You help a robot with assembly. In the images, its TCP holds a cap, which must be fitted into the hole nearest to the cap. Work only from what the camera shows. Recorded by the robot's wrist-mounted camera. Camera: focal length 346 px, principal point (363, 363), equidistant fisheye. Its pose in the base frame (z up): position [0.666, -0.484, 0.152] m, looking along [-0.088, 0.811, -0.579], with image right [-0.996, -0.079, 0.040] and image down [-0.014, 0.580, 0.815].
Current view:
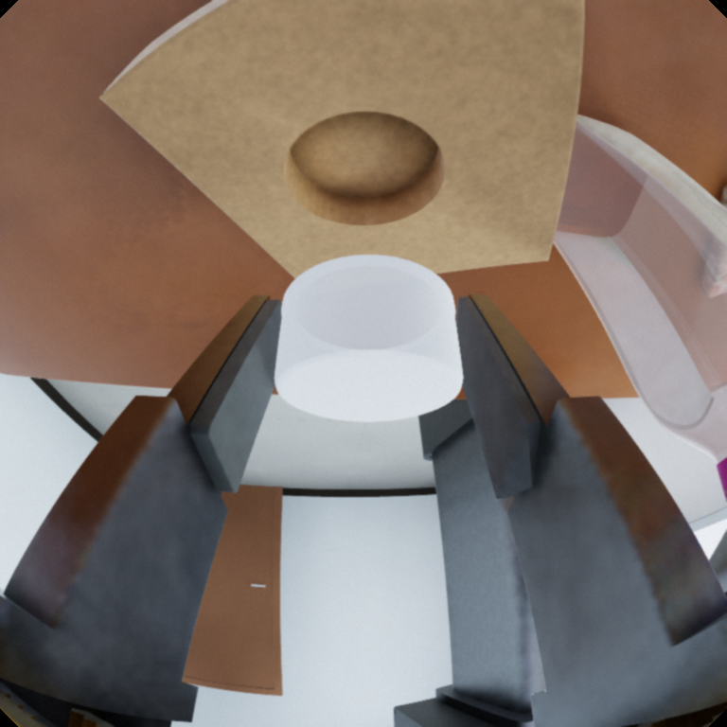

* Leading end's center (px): (368, 315)
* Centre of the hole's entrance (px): (364, 176)
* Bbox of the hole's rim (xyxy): [283, 111, 445, 225]
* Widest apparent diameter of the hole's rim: 162 px
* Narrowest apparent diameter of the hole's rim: 113 px
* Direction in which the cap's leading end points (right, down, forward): [0.00, -0.89, 0.45]
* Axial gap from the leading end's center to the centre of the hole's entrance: 34 mm
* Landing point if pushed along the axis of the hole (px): (366, 205)
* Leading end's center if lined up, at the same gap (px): (366, 292)
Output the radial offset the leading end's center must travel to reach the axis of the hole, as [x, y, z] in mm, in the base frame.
[1.5, -10.7, 3.8]
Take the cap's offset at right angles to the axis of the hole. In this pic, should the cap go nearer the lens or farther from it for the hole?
Nearer
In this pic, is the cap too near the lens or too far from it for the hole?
Too far
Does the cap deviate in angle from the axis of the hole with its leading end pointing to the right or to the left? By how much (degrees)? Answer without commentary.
0 degrees
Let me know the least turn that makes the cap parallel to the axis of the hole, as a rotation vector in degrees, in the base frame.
[-10, -1, 1]
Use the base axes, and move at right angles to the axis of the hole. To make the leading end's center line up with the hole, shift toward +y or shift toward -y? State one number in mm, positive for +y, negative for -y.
-11
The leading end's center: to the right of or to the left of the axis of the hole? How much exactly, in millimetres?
0 mm
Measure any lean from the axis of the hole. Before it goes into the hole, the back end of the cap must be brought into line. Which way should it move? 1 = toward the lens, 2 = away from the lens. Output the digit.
2
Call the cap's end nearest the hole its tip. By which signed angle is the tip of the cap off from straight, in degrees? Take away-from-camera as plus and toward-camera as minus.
+11°
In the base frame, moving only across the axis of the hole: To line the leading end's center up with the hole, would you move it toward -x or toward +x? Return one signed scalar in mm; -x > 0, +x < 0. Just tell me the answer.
-1
